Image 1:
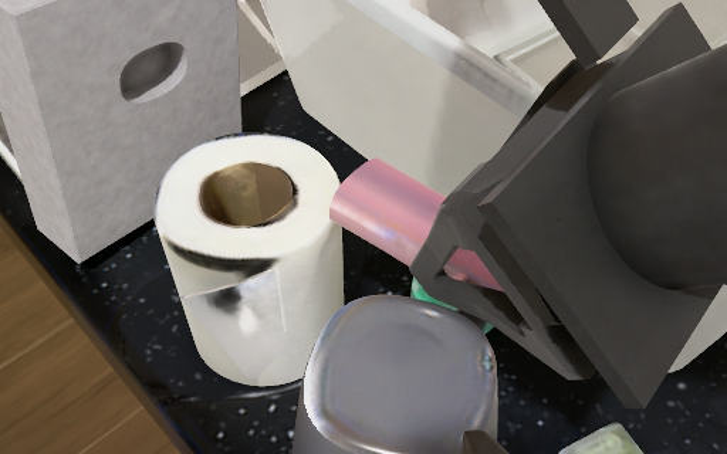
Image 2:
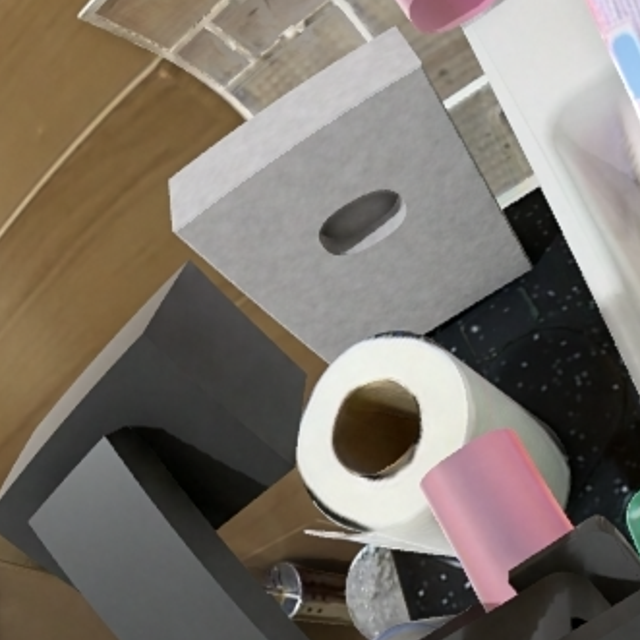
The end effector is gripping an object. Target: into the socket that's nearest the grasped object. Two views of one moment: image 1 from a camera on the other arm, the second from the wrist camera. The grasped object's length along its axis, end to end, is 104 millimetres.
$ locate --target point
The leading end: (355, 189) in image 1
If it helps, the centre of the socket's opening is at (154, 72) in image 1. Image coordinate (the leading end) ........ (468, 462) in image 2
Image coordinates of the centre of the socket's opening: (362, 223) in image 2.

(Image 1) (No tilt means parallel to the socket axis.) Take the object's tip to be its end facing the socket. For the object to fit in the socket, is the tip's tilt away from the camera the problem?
No

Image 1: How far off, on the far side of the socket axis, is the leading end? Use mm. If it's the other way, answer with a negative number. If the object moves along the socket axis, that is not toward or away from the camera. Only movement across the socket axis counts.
-2.9
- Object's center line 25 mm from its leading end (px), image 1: (406, 218)
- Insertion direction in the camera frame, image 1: [-0.76, -0.50, 0.41]
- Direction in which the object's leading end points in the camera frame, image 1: [-0.80, -0.48, 0.36]
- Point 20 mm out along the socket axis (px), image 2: (375, 253)
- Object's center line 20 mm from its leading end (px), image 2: (498, 514)
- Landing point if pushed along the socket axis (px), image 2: (359, 215)
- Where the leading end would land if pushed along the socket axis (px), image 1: (155, 63)

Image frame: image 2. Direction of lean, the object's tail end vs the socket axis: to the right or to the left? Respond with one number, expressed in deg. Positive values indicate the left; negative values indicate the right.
-4

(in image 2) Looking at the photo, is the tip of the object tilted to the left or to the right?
To the left.

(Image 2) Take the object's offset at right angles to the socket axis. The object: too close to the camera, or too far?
Too close

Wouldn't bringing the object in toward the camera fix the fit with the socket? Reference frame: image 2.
No
